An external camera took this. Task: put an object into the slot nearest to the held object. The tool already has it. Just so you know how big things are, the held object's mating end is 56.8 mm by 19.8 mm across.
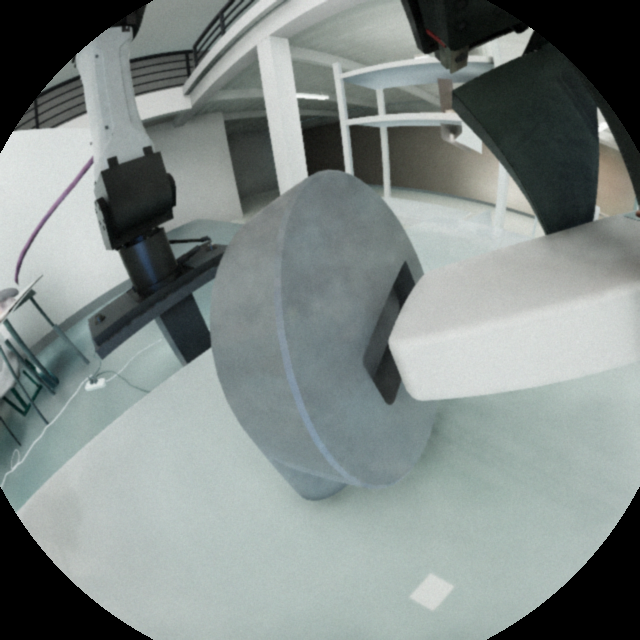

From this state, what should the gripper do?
Roll the object 9° anticlockwise, as seen from its tail end. Shift the object 2 mm toward the top of the picture. Then push it straight in.

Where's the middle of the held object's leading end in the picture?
(414, 323)

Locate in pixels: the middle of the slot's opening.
(401, 320)

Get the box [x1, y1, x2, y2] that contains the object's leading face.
[379, 273, 432, 401]

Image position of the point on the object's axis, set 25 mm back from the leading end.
(491, 305)

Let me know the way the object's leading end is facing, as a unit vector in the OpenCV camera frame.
[-0.75, 0.20, 0.63]

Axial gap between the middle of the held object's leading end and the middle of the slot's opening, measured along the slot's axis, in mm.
4 mm

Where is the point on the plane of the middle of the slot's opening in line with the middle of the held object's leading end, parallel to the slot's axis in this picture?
(402, 325)

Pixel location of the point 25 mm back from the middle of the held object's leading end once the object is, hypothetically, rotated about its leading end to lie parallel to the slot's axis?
(492, 308)
